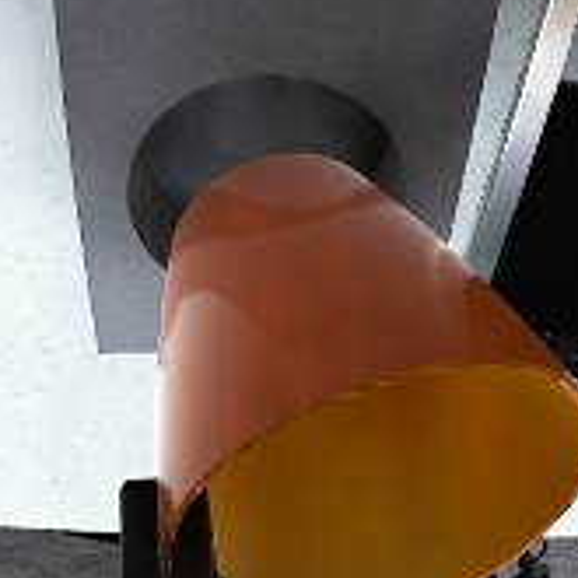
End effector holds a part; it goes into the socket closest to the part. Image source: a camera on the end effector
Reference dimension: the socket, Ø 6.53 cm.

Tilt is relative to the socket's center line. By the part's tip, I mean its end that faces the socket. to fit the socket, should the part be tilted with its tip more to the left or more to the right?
right
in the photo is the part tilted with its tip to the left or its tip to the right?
left
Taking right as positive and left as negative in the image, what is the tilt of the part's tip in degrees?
-13°
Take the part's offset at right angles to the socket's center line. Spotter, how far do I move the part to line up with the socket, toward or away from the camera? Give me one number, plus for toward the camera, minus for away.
+7.2 mm
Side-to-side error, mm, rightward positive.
1.9 mm
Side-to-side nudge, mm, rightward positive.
-1.9 mm
